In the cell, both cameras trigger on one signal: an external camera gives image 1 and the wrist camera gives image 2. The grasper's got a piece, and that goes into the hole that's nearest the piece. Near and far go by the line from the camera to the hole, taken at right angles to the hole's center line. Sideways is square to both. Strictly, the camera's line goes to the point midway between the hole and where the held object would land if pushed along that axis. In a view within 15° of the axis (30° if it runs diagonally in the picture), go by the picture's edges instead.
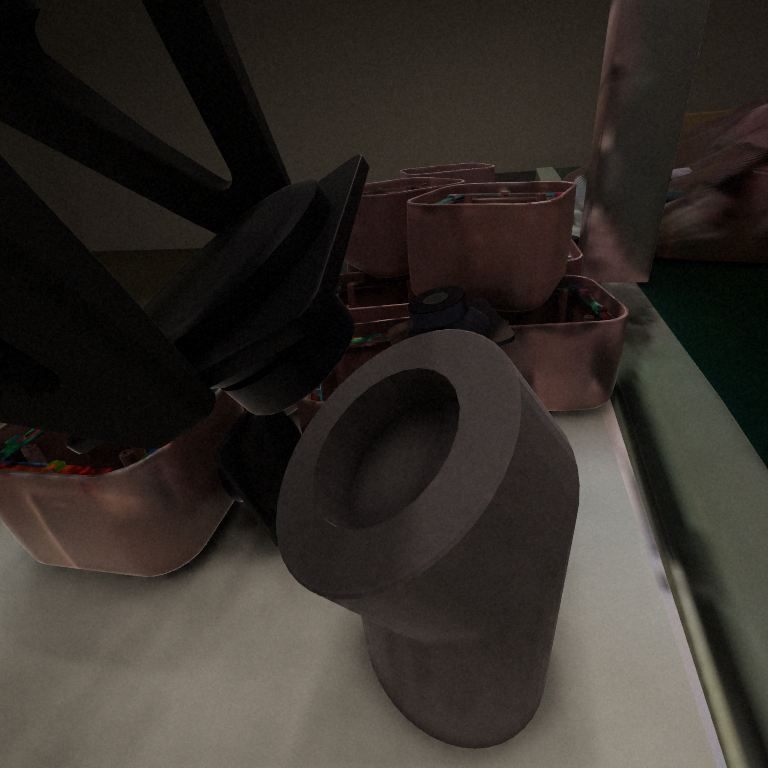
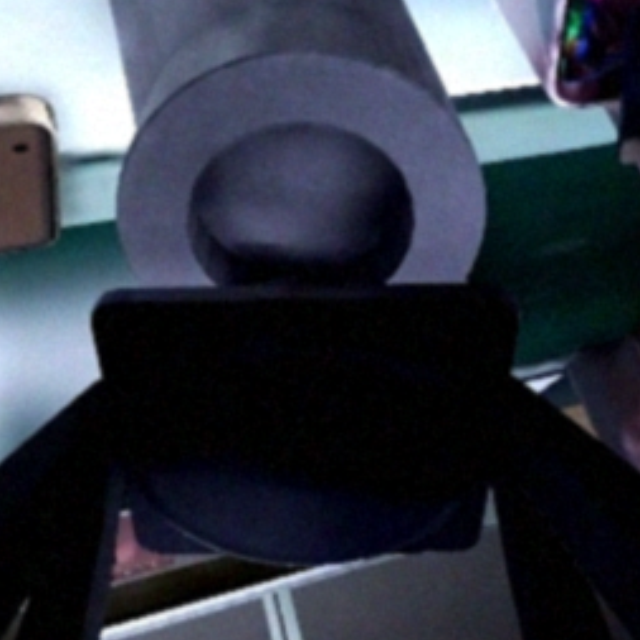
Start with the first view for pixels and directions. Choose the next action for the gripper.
Swing the piece's rear end 3 degrees toward the bottom of the picture and 3 degrees to the far side, pivoting on its leading end. Shift the piece 2.1 mm toward the bottom of the picture. Then push it straight in.
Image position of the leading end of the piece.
(300, 360)
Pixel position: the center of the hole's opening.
(379, 440)
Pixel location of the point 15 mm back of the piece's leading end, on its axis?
(245, 306)
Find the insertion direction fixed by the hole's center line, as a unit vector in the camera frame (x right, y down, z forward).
[0.61, 0.59, 0.53]
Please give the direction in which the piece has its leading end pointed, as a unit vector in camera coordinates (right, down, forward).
[0.55, 0.62, 0.56]
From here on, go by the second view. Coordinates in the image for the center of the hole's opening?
(299, 225)
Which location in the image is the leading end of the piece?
(302, 338)
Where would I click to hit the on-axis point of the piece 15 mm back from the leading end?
(304, 414)
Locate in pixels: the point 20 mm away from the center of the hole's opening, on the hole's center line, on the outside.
(301, 289)
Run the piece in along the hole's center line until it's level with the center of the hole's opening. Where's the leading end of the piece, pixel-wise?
(299, 238)
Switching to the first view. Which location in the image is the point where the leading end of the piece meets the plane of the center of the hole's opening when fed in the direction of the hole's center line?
(389, 437)
